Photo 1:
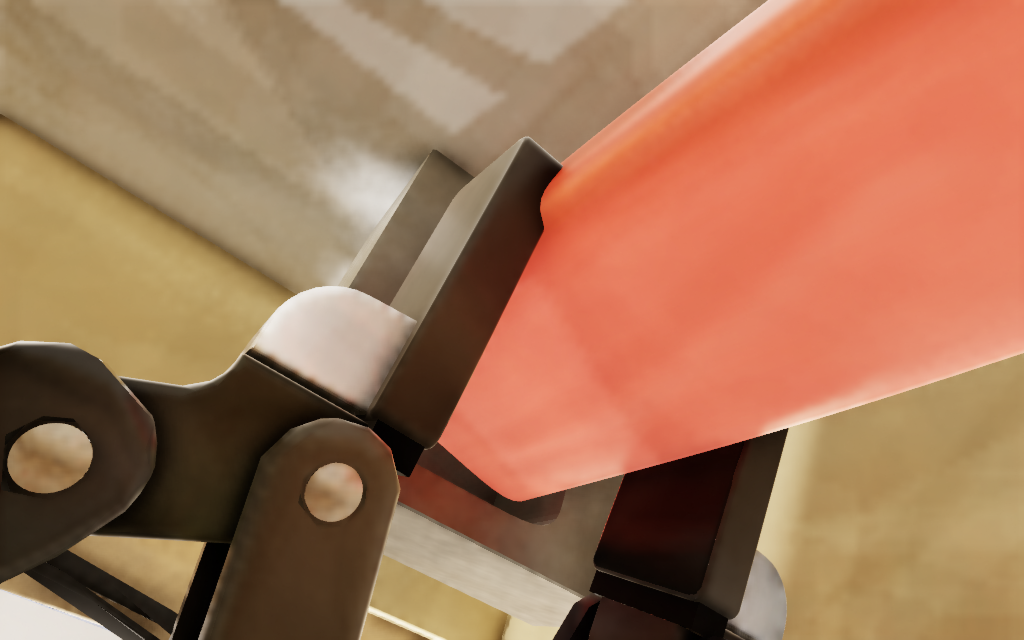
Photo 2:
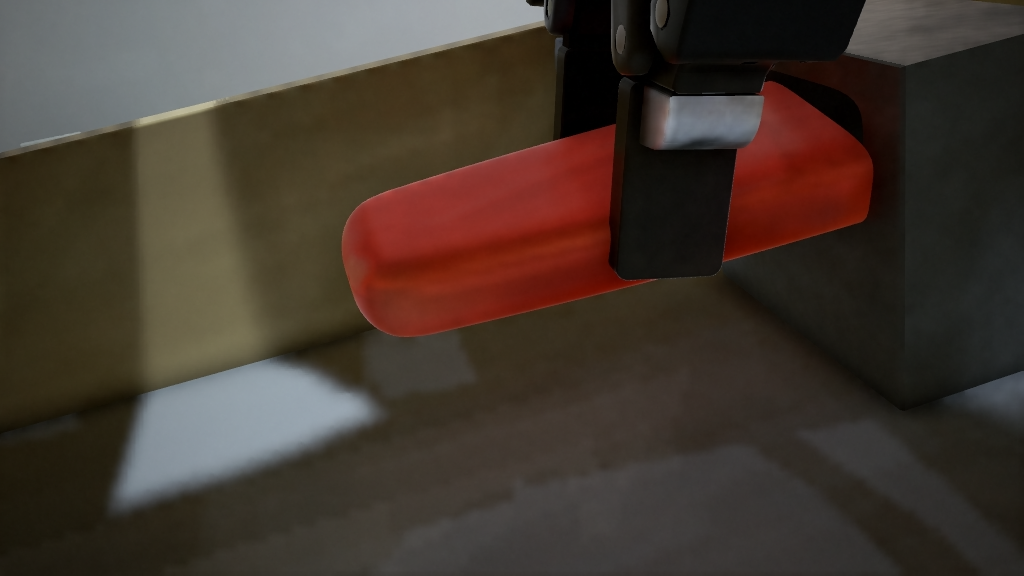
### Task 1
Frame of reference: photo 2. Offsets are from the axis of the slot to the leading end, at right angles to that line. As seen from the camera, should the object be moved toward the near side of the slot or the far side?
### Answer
far
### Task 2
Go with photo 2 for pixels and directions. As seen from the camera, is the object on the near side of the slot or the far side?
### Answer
near
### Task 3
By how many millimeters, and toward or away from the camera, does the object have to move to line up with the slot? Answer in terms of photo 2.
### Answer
3.5 mm away from the camera.
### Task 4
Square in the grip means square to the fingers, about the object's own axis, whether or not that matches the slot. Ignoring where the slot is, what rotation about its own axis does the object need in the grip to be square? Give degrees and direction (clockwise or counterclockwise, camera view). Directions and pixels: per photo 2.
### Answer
12° counterclockwise
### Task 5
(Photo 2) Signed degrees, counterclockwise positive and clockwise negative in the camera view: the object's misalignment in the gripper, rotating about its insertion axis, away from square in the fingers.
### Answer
-12°
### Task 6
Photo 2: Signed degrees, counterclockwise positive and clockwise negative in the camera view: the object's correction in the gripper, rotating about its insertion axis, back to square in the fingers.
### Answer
12°
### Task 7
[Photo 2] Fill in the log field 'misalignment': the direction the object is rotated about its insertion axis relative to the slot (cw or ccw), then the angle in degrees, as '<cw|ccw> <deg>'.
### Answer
cw 12
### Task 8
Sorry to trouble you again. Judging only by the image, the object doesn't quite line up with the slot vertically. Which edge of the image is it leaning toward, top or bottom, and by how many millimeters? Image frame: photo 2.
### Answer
Bottom, 5.6 mm
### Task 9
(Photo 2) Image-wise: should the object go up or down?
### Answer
Up
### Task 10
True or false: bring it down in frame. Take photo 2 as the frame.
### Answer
False
